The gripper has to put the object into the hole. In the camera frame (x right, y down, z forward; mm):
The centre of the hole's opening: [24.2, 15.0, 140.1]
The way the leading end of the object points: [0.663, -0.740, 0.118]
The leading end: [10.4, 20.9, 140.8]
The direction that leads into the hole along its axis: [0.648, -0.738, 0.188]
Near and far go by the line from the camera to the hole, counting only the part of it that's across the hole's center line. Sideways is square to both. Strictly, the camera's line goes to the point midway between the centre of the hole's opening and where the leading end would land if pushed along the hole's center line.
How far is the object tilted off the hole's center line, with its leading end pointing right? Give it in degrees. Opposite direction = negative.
1
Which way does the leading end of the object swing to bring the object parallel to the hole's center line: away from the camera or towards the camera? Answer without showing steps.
away
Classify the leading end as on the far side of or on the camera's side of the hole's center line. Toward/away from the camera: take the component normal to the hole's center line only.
far side
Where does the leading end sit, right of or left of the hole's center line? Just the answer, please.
left
